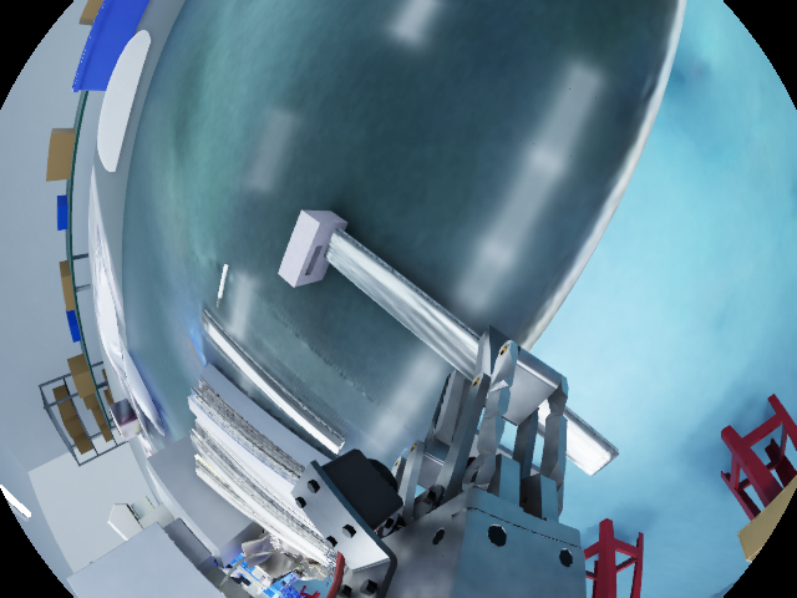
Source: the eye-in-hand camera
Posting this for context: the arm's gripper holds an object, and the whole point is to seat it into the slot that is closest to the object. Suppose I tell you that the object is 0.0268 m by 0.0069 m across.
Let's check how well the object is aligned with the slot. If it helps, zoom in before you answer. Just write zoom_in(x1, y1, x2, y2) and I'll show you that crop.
zoom_in(270, 150, 420, 300)
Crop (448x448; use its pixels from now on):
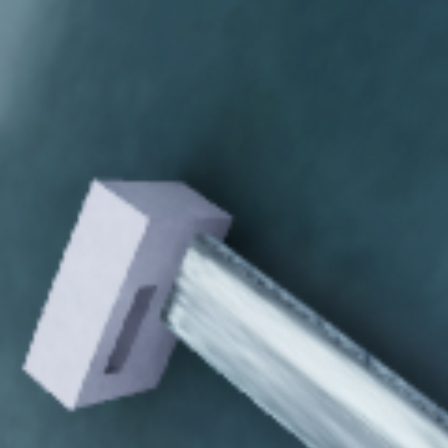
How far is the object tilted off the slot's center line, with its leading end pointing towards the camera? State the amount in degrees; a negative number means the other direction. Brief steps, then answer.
If it were straight, the object would be seen about 60° from end-on
It's seen about 56° from end-on
Its rear end leans 60 - 56 = 4° closer to the camera, so its leading end points farther from the camera
Answer: -4
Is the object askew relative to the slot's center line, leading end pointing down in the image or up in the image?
Up
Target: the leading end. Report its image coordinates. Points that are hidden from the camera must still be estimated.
(184, 277)
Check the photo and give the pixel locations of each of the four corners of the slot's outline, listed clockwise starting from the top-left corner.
(138, 287), (158, 285), (121, 371), (102, 375)
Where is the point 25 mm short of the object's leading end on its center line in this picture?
(248, 328)
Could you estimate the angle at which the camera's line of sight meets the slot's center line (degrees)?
59
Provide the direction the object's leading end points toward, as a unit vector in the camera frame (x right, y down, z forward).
[-0.74, -0.60, 0.30]
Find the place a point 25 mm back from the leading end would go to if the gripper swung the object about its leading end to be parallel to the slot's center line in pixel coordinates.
(252, 327)
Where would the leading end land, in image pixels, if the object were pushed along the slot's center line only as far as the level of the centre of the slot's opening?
(177, 272)
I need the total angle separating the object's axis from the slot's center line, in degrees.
4
